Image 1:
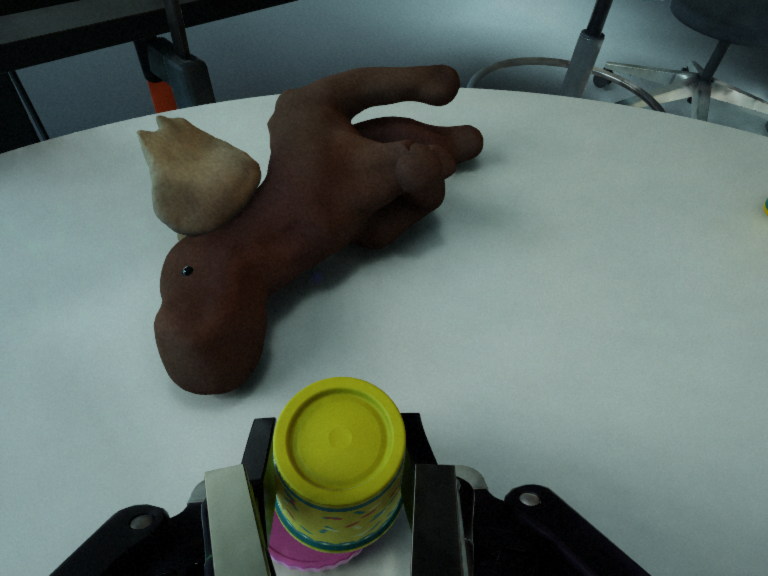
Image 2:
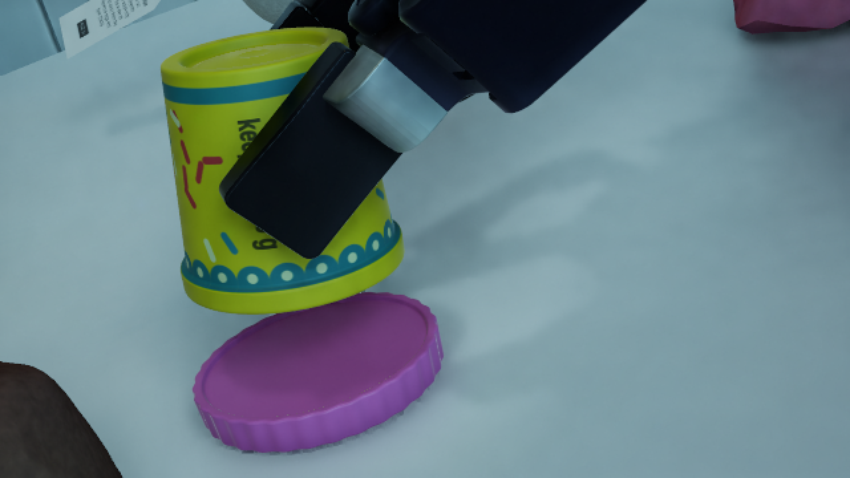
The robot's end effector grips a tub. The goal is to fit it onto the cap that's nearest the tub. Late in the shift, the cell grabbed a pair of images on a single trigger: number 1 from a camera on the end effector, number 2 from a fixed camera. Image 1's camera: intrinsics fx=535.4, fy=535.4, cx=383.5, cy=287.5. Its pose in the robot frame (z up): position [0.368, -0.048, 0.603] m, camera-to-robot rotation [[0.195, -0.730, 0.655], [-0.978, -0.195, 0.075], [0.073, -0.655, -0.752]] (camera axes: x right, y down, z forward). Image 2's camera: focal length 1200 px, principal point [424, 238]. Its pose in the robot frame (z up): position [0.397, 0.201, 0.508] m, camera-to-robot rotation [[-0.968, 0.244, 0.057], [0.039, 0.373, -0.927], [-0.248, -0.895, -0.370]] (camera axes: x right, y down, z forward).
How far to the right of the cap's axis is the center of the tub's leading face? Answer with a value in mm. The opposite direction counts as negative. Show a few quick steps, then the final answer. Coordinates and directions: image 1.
Lower end at [339, 480], cap at [316, 492]
Gap along the axis ≈ 16.7 mm
Pushed straight on, it lands at [339, 498]
Its miss has a component of 23.1 px to the right
Scale that way ≈ 2.67 px/mm
Offset = 23.1 / 2.67 = 8.7 mm
Answer: 8.7

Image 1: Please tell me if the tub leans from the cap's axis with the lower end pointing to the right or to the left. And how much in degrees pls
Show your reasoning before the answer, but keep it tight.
Lower end at [339, 480]
30 mm back along its center line: [340, 454]
If it were straight, that would be at [340, 443]
The difference has a component of 1.1 px to the left
At about 3.26 px/mm, that's 1.1 / 3.26 = 0.3 mm
Its top leans asin(0.3 / 30) = 1° that way, so its lower end points to the right
Answer: right, 1°

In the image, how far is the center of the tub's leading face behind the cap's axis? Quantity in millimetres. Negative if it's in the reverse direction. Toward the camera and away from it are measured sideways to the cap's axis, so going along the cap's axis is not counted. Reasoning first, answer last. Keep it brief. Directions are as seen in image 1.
Image 1: lower end at [339, 480], cap at [316, 492]
Image 2: lower end at [295, 267], cap at [315, 355]
Let g be the gap along the axis, d the offset away from image 1's camera, and s the offset to the right in image 1
s ≈ 8.6 mm
In image 1 it looks 3.0 mm out along the axis: 0.35 g + 0.94 d - 0.05 s = 3.0
In image 2 it looks 18.9 mm out along the axis: 0.9 g - 0.04 d + 0.43 s = 18.9
Solving: g = 16.8 mm, d = -2.6 mm
Answer: -2.6

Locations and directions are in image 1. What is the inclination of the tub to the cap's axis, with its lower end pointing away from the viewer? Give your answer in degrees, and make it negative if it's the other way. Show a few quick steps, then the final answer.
If it were straight, the tub would be seen about 21° from end-on
It's seen about 15° from end-on
Its top leans 21 - 15 = 6° toward the viewer, so its lower end points away from the viewer
Answer: 6
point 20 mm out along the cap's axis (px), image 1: [314, 471]
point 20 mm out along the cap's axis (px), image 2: [287, 271]
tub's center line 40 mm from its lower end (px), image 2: [259, 83]
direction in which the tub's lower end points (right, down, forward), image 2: [0.14, 0.92, 0.35]
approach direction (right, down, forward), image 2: [0.25, 0.90, 0.37]
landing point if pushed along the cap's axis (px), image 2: [317, 336]

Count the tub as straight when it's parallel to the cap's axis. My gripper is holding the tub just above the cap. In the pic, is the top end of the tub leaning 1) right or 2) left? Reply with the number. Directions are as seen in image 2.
1

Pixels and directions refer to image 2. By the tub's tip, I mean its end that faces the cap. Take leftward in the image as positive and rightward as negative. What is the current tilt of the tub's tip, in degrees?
7°
